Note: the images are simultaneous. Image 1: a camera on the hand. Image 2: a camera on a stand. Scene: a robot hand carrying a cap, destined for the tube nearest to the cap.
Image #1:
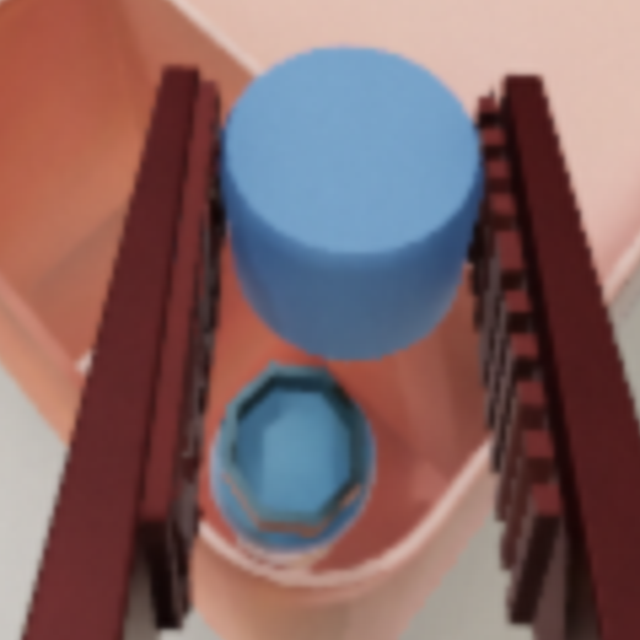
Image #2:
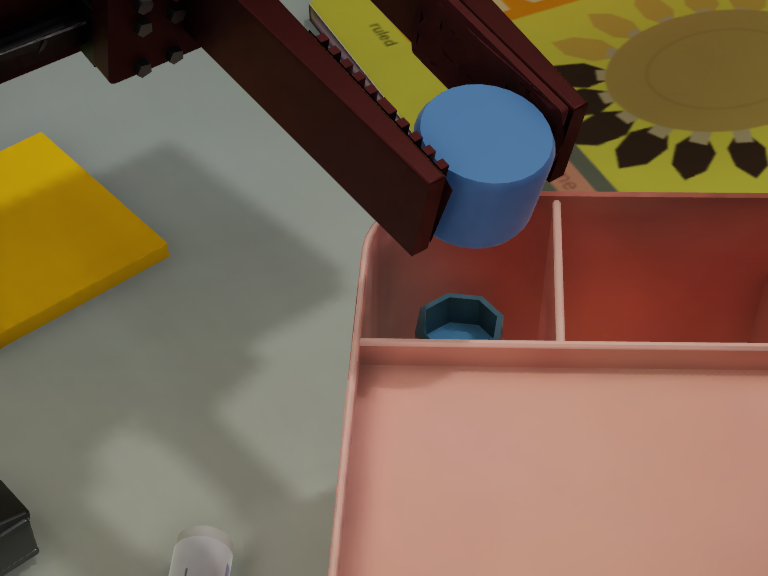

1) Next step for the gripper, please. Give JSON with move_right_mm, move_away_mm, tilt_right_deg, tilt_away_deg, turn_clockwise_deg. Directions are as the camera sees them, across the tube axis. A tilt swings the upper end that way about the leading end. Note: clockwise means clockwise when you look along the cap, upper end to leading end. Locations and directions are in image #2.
{"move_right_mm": -1.5, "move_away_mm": 9.9, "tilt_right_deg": -9, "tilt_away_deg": 9, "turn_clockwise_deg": 0}
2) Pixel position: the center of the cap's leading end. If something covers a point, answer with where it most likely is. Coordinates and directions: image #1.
(346, 258)
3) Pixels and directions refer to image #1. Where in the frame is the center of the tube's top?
(294, 440)
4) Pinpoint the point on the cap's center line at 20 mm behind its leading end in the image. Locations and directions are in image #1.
(350, 145)
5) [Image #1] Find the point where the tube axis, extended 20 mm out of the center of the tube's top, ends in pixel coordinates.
(295, 399)
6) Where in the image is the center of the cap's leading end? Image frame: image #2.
(468, 202)
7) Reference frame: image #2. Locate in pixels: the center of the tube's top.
(459, 323)
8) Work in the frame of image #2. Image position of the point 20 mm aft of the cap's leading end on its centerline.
(485, 136)
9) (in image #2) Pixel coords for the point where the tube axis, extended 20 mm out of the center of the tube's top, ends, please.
(460, 259)
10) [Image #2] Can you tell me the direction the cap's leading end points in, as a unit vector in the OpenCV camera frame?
[-0.12, 0.60, 0.79]
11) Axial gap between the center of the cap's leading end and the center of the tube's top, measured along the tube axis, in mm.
44.8 mm
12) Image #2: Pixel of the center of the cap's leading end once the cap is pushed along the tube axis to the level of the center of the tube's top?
(465, 354)
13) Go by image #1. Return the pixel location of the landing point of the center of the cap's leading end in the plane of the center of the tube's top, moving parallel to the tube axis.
(333, 375)
